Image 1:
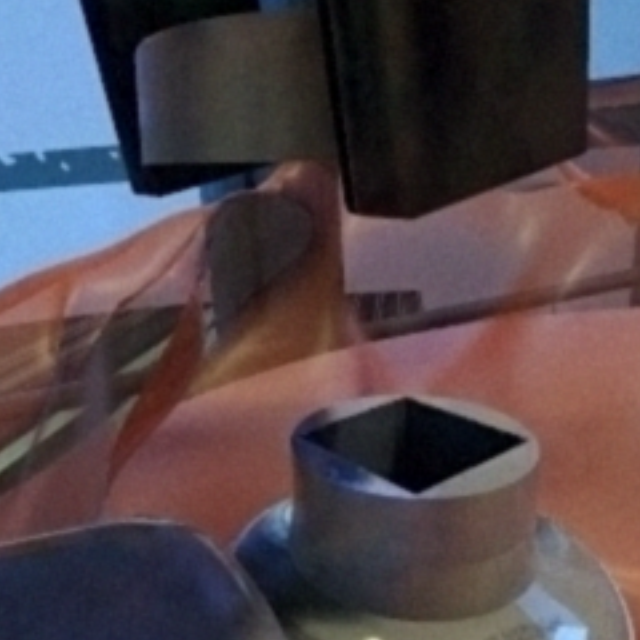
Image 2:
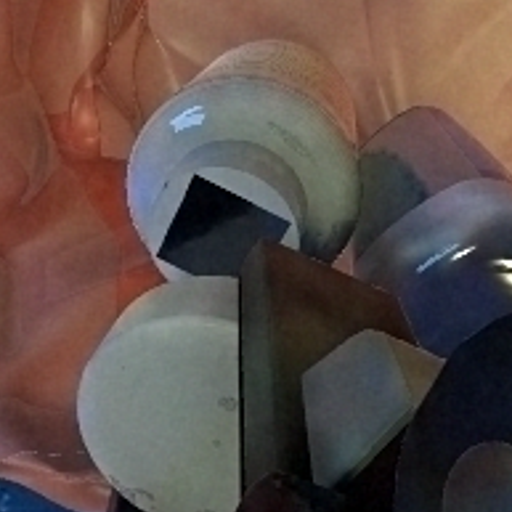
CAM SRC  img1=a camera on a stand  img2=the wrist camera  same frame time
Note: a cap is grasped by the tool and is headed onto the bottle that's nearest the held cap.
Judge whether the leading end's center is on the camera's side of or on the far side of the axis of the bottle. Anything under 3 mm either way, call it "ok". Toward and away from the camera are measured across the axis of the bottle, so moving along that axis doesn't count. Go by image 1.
Camera's side

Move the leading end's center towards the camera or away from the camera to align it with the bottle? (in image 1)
Away

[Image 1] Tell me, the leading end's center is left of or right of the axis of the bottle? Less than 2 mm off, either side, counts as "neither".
Left

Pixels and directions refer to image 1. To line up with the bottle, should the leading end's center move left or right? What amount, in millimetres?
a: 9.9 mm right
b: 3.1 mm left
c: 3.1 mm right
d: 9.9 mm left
a

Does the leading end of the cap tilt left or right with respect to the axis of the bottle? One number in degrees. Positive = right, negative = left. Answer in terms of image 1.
-2

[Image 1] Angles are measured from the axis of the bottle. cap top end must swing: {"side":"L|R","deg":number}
{"side":"L","deg":2}
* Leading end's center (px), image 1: (323, 160)
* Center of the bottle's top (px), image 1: (409, 437)
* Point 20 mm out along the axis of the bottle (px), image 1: (411, 285)
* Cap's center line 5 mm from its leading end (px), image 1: (324, 111)
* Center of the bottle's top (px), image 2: (220, 240)
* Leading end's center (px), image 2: (225, 391)
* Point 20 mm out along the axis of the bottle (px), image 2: (199, 291)
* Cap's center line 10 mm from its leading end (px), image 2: (211, 437)
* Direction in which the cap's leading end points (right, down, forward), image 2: [0.28, -0.42, 0.86]
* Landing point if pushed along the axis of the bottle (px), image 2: (255, 277)
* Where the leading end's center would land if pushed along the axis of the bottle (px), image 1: (331, 449)
